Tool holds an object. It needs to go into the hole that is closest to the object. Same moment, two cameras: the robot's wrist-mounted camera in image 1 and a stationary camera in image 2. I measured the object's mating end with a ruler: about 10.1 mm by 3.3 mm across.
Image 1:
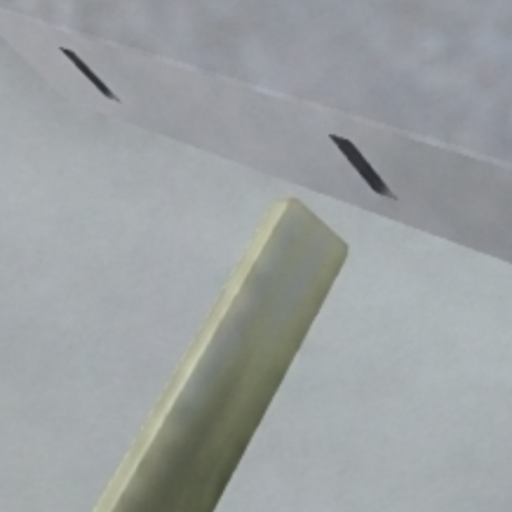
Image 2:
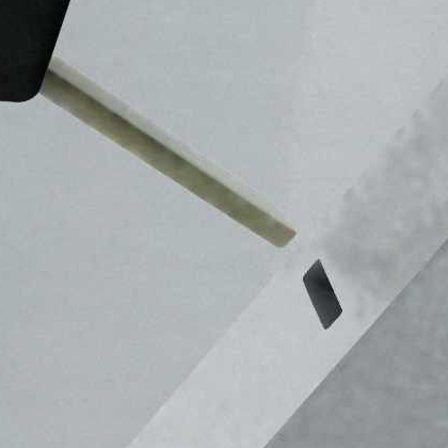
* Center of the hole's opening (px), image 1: [362, 167]
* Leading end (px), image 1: [314, 222]
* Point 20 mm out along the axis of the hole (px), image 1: [254, 314]
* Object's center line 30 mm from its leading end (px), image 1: [170, 480]
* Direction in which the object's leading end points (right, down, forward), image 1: [0.43, -0.83, 0.36]
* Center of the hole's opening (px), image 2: [321, 294]
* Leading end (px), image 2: [275, 225]
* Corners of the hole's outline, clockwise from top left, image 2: [318, 257], [343, 311], [325, 332], [300, 278]
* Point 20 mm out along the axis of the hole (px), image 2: [206, 250]
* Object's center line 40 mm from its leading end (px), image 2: [70, 90]
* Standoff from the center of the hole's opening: 9.8 mm
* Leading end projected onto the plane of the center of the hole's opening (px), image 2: [331, 246]
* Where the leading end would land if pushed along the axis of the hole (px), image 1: [368, 148]
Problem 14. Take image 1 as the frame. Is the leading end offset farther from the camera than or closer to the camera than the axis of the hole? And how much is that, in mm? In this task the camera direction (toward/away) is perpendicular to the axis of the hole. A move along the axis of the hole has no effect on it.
Closer, 6.6 mm
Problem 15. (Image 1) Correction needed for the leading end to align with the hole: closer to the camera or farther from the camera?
Farther
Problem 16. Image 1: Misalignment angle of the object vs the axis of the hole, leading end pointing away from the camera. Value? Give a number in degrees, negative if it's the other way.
8
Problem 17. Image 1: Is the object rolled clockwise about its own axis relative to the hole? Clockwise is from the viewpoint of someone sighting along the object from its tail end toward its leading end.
No
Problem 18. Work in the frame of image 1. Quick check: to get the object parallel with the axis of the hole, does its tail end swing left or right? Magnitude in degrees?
Left, 7 deg
